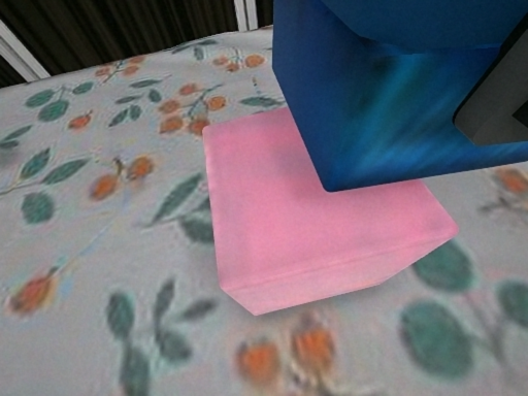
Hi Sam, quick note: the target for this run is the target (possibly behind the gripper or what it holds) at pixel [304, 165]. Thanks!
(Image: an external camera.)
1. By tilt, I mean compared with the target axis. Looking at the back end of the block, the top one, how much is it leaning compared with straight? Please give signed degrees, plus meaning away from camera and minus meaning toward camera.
+4°

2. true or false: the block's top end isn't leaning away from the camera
false

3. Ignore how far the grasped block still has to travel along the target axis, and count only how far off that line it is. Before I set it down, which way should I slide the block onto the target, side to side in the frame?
Left

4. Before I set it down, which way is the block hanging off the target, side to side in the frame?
Right

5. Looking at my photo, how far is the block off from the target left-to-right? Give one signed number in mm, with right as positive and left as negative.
+20 mm

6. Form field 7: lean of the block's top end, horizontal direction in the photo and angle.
Right, 5°

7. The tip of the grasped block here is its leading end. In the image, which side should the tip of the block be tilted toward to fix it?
Right

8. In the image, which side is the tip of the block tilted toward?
Left

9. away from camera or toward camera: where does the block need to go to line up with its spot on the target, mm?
toward camera, 22 mm
